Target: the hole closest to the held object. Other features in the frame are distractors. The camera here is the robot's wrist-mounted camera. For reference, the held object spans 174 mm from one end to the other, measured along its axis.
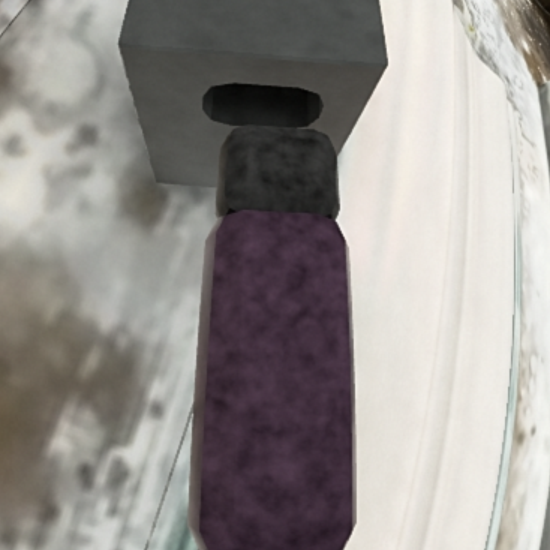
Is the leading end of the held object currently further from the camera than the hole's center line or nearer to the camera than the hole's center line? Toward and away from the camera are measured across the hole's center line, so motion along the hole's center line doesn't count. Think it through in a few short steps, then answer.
Leading end at (277, 137), hole at (262, 107)
Gap along the axis ≈ 9.7 mm
Pushed straight in, it lands at (278, 86)
Its miss has a component of 22.1 px nearer to the camera
Scale that way ≈ 2.86 px/mm
Offset = 22.1 / 2.86 = 7.7 mm
Final answer: nearer

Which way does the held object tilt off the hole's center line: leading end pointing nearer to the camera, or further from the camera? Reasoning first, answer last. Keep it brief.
If it were straight, the held object would be seen about 64° from end-on
It's seen about 57° from end-on
Its tail end leans 64 - 57 = 7° nearer to the camera, so its leading end points further from the camera
Final answer: further

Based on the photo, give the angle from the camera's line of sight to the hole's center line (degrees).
61°

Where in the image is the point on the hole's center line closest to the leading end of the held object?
(260, 156)

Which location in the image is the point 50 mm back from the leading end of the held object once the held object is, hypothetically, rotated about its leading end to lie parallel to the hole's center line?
(271, 466)

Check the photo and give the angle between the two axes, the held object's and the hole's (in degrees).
7°
